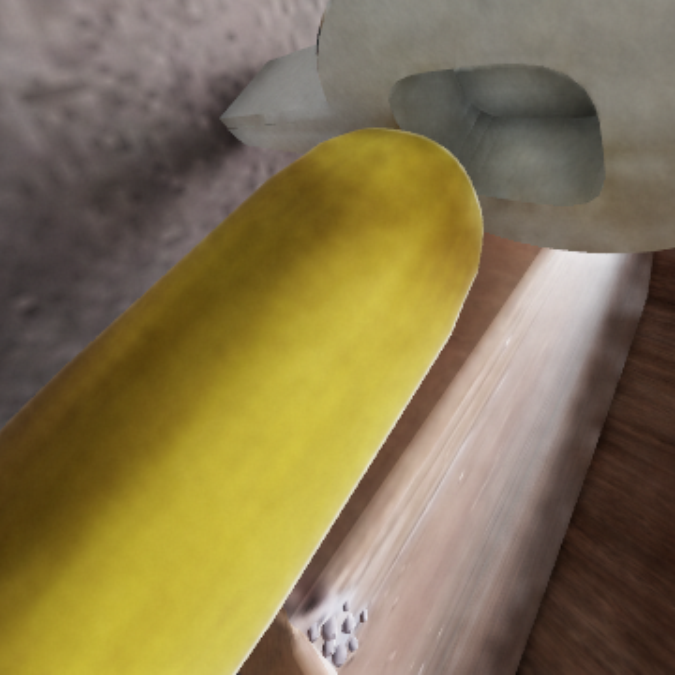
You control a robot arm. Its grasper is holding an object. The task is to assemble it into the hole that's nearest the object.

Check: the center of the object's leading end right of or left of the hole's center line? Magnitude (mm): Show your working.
Leading end at x=420, y=176, hole at x=486, y=144
Gap along the axis ≈ 9.2 mm
Pushed straight in, it lands at x=442, y=136
Its miss has a component of 43.2 px left
Scale that way ≈ 5.95 px/mm
Offset = 43.2 / 5.95 = 7.3 mm
=> 7.3 mm left

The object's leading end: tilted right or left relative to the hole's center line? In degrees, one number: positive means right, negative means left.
10

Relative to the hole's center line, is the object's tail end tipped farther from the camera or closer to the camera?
Closer

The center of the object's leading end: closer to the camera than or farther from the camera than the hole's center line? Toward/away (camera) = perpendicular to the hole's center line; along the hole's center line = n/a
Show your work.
Leading end at x=420, y=176, hole at x=486, y=144
Gap along the axis ≈ 9.2 mm
Pushed straight in, it lands at x=442, y=136
Its miss has a component of 10.5 px farther from the camera
Scale that way ≈ 3.49 px/mm
Offset = 10.5 / 3.49 = 3.0 mm
=> Farther

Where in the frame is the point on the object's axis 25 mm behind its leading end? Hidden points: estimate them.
x=323, y=291

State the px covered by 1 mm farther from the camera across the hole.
3.7

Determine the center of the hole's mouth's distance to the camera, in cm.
6.5 cm

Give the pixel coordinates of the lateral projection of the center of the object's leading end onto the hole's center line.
x=465, y=188

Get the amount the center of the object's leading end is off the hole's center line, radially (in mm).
7.9
